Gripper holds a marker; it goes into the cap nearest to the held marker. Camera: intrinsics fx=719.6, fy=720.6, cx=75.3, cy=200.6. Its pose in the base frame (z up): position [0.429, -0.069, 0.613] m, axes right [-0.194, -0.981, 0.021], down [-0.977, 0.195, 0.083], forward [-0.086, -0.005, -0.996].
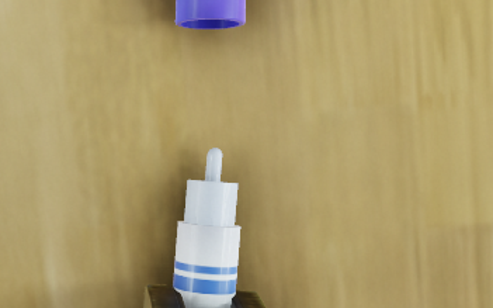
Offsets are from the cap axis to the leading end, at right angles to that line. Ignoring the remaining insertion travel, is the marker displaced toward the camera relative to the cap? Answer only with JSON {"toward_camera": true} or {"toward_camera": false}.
{"toward_camera": false}
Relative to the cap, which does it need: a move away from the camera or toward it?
toward
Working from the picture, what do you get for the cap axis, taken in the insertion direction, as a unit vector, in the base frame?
[0.98, -0.21, 0.00]
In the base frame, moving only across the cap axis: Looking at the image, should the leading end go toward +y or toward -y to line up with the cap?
+y
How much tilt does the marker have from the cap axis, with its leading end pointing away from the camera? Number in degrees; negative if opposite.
+2
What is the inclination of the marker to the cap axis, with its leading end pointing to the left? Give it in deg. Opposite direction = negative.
-3
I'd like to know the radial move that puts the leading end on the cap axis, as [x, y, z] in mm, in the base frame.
[0.6, 2.8, 3.0]
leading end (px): [215, 147]
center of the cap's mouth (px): [209, 24]
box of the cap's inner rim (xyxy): [180, 19, 239, 28]
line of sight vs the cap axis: 81 degrees
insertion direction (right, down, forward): [0.02, -1.00, -0.08]
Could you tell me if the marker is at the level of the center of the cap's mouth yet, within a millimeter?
no
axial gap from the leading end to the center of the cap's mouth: 27 mm
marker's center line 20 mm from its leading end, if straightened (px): [212, 235]
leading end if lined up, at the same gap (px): [205, 147]
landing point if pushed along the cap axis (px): [219, 26]
